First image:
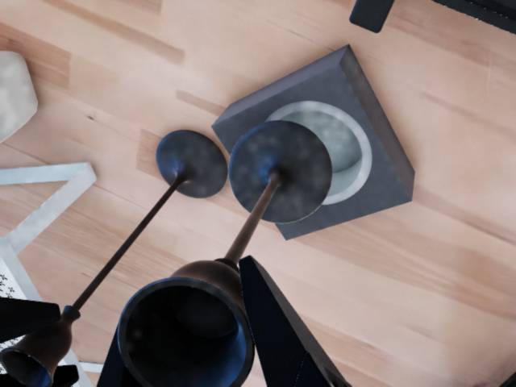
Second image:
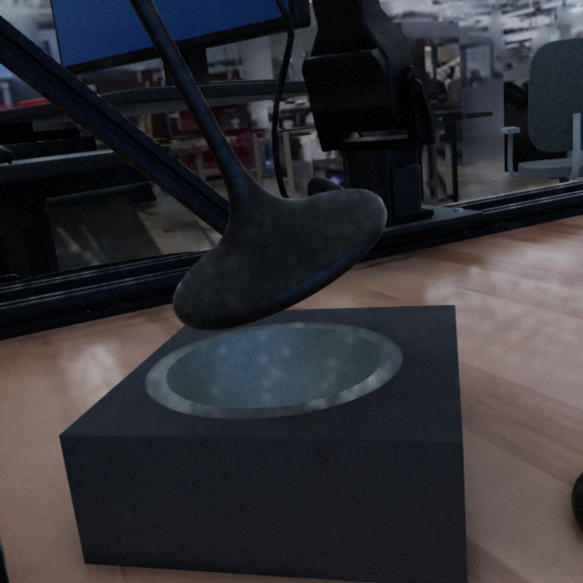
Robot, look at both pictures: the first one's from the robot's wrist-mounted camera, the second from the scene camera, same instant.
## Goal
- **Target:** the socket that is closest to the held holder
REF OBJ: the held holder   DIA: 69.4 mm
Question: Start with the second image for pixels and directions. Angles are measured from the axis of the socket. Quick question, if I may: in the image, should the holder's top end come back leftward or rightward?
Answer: It should come back 21° rightward.
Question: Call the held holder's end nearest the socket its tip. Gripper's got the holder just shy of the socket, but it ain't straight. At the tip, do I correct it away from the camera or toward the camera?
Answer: Toward
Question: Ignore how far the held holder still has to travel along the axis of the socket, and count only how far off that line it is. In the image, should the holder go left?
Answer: Yes
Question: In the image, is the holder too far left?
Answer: No
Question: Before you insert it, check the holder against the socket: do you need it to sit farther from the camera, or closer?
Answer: Farther
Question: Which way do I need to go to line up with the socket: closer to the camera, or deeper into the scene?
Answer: Deeper into the scene.
